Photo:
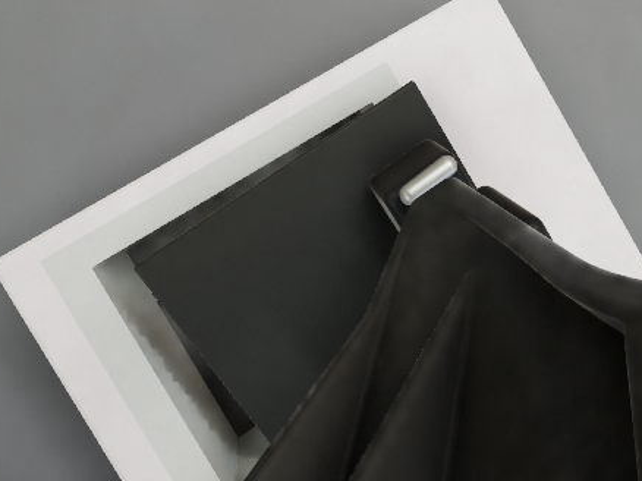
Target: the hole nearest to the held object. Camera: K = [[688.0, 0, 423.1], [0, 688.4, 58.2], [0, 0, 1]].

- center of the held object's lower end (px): [349, 270]
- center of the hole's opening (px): [305, 293]
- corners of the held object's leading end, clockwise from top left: [133, 265], [411, 79], [526, 275], [287, 462]
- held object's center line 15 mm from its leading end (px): [365, 298]
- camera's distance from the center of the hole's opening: 17.5 cm
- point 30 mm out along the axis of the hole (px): [313, 331]

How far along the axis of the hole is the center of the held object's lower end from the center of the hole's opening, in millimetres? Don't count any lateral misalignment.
Hard to tell from nearly end-on: about 0 to 16 mm. A look from the side would help.
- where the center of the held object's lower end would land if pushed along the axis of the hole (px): [345, 264]

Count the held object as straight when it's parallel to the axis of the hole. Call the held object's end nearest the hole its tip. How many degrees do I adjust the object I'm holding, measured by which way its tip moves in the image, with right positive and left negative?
7°

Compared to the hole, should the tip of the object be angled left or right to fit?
Right.

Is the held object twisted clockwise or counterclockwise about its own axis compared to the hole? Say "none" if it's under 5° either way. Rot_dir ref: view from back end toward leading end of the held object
none

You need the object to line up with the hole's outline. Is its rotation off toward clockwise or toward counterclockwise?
It's off toward counterclockwise.

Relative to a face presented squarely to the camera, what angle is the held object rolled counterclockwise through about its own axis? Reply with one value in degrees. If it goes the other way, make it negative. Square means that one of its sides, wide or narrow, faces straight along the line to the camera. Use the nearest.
4

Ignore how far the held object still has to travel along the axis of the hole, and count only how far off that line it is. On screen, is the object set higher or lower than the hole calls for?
higher

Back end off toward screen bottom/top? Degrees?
Toward screen bottom, 10°

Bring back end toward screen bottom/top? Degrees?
Toward screen top, 10°

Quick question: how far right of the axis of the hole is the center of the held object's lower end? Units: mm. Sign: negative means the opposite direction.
9.6
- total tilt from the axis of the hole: 12°
